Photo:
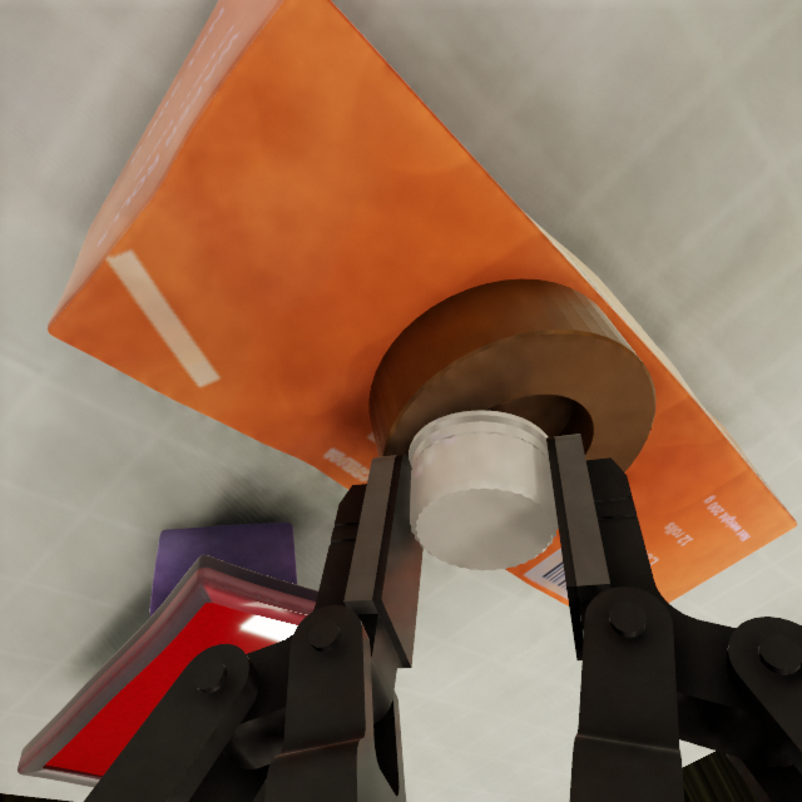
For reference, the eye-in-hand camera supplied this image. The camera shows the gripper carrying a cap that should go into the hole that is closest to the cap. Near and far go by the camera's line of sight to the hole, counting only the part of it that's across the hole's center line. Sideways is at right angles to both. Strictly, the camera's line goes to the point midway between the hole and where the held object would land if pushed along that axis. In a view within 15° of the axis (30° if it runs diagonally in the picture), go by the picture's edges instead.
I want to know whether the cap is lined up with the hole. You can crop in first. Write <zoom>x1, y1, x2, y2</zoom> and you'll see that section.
<zoom>270, 250, 730, 710</zoom>
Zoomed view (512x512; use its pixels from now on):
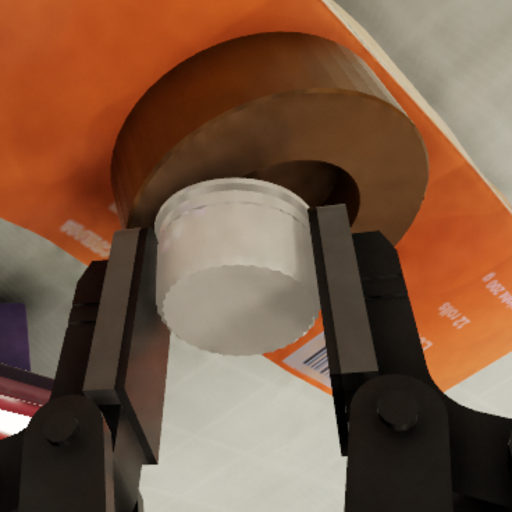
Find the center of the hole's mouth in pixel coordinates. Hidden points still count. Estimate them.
(280, 220)
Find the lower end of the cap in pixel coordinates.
(234, 234)
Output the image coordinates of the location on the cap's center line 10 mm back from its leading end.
(235, 273)
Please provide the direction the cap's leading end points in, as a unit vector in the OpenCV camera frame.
[0.08, -0.65, 0.75]
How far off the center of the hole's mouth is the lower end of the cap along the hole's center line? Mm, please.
5 mm
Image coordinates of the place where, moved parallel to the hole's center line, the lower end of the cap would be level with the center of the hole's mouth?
(228, 216)
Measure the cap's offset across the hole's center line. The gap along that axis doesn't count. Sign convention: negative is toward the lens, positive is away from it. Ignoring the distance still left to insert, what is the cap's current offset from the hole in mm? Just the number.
-7
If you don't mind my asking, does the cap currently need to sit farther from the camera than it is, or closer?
farther
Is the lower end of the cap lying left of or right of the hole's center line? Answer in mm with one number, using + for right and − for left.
-9
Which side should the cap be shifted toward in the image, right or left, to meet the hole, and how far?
Right, 9 mm
